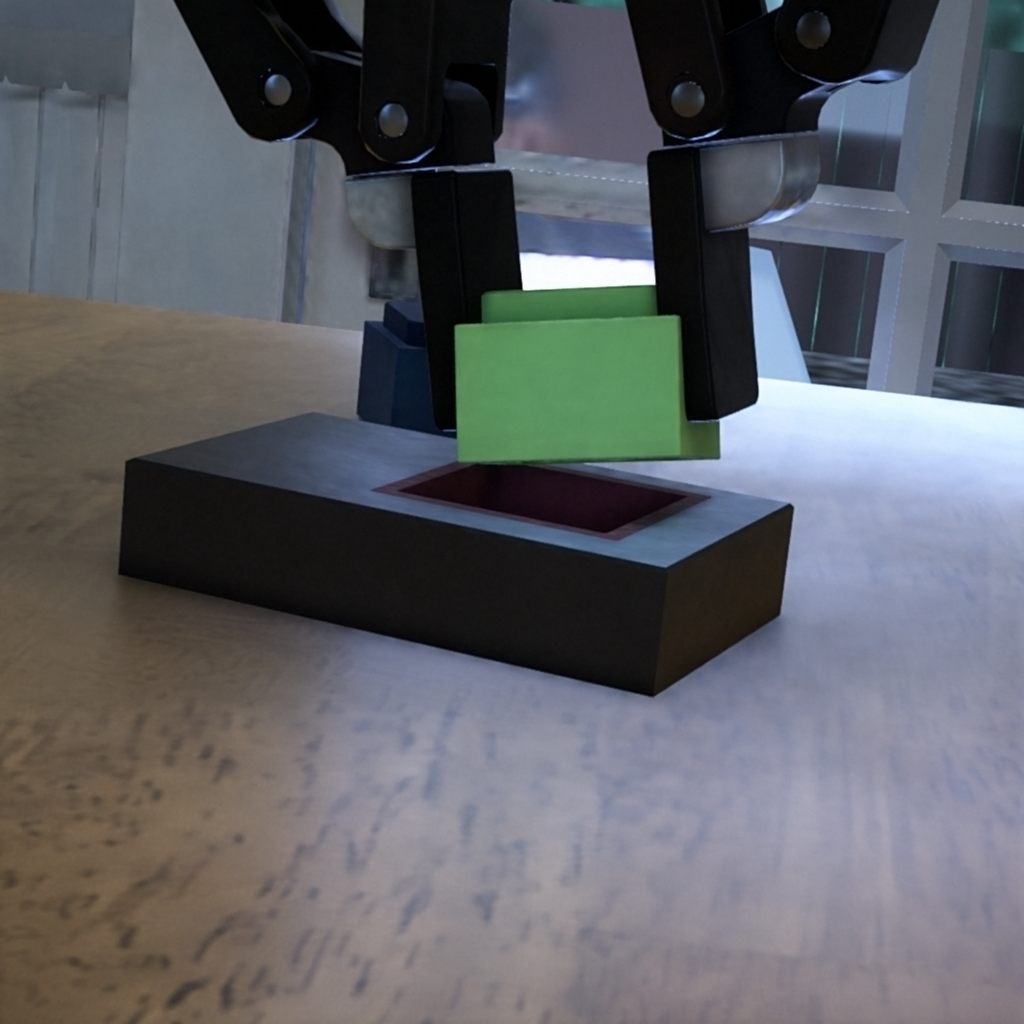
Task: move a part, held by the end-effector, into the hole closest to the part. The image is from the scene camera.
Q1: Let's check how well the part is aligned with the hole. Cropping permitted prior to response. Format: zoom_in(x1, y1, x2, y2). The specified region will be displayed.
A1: zoom_in(230, 100, 830, 700)
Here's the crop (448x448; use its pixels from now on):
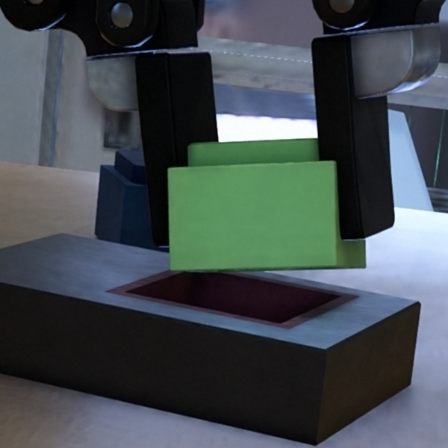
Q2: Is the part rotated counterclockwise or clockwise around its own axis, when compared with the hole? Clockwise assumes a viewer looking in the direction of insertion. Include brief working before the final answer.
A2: Across its lower end, its midline runs from (192, 272) to (352, 267)
Matched to the hole, that would run from (196, 272) to (348, 267)
So it's rolled about 9° counterclockwise
Final answer: Counterclockwise
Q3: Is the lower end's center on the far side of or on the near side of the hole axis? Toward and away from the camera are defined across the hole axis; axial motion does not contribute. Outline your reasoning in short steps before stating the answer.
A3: Lower end at (271, 269), hole at (235, 294)
Gap along the axis ≈ 5.8 mm
Pushed straight in, it lands at (267, 299)
Its miss has a component of 1.7 px to the near side
Scale that way ≈ 1.12 px/mm
Offset = 1.7 / 1.12 = 1.5 mm
Final answer: Near side
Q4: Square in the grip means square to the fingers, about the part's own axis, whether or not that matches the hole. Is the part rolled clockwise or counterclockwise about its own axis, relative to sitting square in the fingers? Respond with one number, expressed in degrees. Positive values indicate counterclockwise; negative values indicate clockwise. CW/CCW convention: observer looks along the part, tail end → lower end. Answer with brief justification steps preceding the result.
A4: Across its lower end, its midline runs from (192, 272) to (352, 267)
Square in the fingers, that would run from (196, 272) to (349, 267)
So it's rolled about 9° counterclockwise
Final answer: 9
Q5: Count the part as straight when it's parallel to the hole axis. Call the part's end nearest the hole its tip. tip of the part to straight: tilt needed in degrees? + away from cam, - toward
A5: +13°
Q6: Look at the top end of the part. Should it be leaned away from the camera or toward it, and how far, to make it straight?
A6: Toward the camera, 13 degrees
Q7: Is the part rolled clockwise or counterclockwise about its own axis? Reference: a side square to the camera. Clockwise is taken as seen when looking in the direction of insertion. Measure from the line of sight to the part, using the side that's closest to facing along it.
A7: Clockwise
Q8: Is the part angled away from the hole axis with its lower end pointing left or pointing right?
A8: Right
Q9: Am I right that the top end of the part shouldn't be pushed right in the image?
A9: No
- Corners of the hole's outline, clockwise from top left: (123, 292), (195, 267), (342, 295), (280, 323)
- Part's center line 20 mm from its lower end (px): (268, 165)
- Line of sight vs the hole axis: 78°
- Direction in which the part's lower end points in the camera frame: [0.02, 1.00, 0.00]
